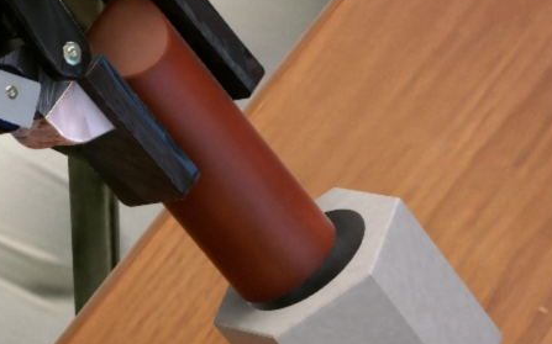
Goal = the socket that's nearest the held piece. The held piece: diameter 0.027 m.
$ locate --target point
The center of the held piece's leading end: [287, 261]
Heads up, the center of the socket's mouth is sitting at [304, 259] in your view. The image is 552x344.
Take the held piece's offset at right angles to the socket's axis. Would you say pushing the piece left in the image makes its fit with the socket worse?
Yes
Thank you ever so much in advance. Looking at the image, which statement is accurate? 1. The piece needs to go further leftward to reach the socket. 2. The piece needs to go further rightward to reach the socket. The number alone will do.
2
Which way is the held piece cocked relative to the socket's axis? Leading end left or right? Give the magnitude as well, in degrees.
right, 1 degree
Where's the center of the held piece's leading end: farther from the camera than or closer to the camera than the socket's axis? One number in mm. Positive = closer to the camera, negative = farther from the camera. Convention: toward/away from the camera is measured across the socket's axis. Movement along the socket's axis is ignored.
-3.0
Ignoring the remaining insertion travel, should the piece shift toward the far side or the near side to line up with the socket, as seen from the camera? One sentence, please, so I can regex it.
It should shift toward the near side.
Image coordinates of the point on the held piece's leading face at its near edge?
[304, 282]
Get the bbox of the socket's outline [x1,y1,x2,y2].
[245, 209, 365, 310]
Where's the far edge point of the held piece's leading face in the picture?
[271, 240]
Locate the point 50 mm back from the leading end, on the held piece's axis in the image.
[159, 106]
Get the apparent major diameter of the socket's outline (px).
143 px
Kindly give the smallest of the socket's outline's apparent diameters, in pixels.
66 px
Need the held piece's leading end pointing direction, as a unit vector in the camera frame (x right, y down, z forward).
[0.58, 0.69, 0.43]
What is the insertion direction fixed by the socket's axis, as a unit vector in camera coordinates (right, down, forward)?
[0.56, 0.70, 0.43]
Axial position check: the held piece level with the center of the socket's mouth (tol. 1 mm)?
yes
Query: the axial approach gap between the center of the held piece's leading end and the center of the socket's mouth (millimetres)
0.8 mm
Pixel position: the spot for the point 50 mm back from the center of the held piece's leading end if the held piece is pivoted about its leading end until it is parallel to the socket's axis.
[163, 103]
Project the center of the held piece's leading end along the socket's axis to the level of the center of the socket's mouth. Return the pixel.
[289, 263]
